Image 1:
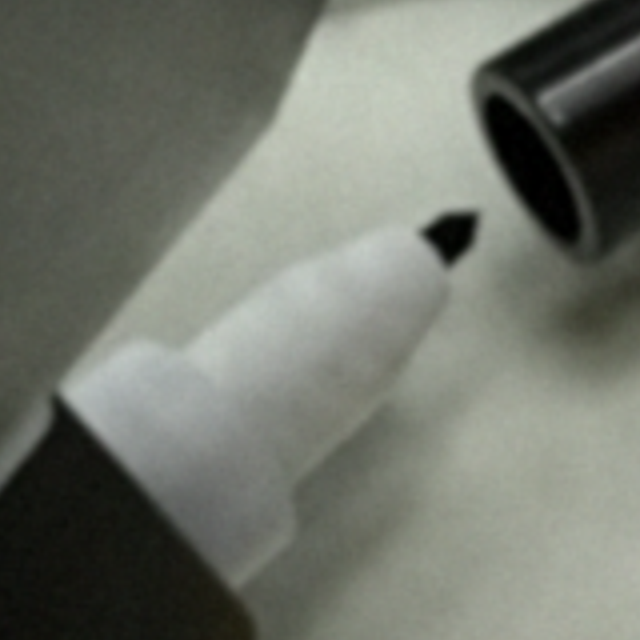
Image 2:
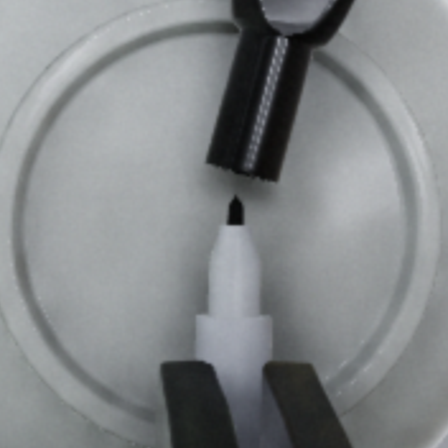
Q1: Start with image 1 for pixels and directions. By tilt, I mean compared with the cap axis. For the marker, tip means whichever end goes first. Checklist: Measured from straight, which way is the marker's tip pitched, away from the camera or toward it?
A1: The tip is pitched 12.3° away from the camera.
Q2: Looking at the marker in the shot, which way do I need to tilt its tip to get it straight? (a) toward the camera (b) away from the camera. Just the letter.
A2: a
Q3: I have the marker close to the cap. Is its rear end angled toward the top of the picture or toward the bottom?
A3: Bottom
